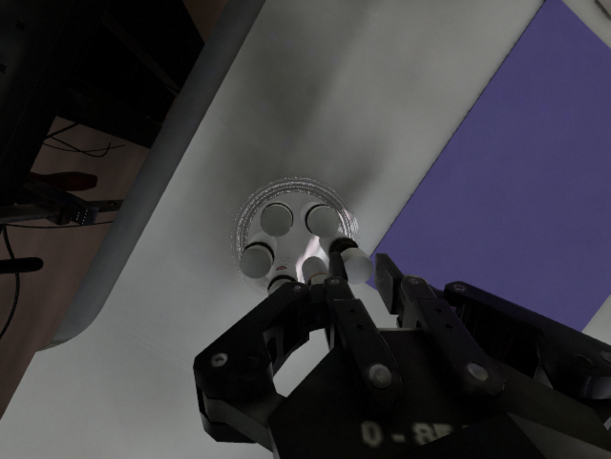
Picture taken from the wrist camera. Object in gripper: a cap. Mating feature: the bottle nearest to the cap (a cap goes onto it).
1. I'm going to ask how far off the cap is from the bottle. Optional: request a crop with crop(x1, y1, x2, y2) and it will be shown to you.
crop(290, 200, 390, 300)
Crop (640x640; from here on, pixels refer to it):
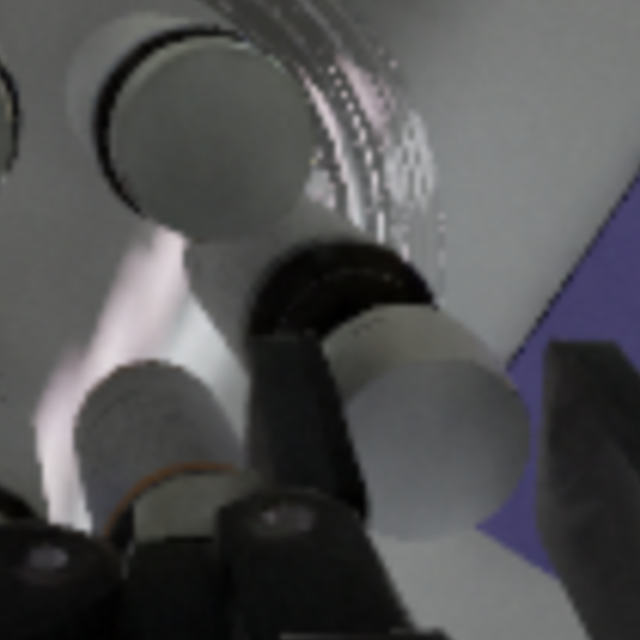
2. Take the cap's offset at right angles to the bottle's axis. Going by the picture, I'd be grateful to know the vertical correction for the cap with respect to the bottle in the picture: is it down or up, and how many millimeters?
Up, 1 mm
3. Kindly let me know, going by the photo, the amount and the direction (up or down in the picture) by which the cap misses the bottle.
Down, 1 mm
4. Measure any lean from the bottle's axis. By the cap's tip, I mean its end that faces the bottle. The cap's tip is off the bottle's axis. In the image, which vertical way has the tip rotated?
Up
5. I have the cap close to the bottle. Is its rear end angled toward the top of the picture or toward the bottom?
Bottom
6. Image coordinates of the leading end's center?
(395, 390)
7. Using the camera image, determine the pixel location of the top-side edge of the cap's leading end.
(403, 302)
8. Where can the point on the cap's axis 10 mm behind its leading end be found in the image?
(420, 435)
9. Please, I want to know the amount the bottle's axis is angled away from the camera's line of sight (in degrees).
19 degrees
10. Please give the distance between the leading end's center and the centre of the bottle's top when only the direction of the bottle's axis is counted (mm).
9 mm
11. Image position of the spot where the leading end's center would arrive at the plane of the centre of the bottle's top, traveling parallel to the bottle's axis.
(374, 370)
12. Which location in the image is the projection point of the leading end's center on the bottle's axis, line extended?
(384, 377)
